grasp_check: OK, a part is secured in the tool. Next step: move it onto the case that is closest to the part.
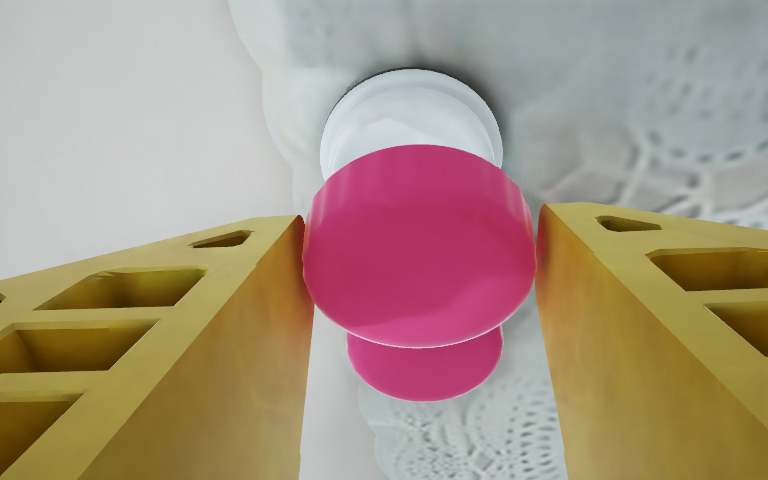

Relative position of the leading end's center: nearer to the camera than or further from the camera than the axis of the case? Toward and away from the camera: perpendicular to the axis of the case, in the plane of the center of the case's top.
nearer
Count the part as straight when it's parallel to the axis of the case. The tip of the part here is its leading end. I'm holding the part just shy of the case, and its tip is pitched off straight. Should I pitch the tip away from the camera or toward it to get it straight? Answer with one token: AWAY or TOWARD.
AWAY
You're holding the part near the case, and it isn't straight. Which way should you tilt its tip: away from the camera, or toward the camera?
away
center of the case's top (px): [411, 177]
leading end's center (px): [417, 233]
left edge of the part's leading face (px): [306, 236]
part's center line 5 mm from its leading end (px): [418, 261]
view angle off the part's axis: 44°
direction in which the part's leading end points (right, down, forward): [0.01, -0.70, 0.71]
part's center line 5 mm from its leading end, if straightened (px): [418, 257]
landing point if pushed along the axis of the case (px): [414, 149]
